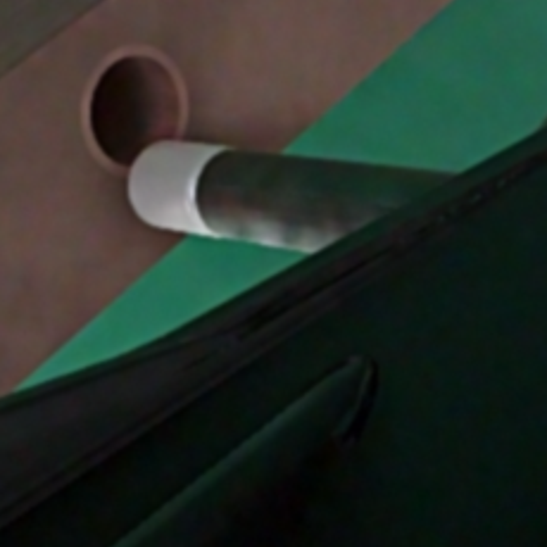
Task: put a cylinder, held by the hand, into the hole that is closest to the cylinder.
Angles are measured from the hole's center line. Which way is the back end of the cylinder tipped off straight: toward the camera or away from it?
The back end is tipped toward the camera.

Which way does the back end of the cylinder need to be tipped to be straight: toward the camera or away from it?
The back end needs to be tipped away from the camera.

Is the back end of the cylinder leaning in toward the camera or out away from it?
toward

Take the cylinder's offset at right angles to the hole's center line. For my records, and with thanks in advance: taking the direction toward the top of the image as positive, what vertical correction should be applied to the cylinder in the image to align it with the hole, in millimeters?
+6 mm

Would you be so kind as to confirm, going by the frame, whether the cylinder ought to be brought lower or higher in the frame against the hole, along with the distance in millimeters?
Higher, 6 mm

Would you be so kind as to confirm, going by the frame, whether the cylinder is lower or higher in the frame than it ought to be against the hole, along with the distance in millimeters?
Lower, 6 mm

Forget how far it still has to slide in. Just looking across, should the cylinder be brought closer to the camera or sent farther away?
closer

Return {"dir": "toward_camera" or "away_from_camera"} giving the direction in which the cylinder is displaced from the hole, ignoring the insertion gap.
{"dir": "away_from_camera"}

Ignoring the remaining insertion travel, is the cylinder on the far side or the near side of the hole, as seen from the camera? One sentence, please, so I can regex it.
It is on the far side.
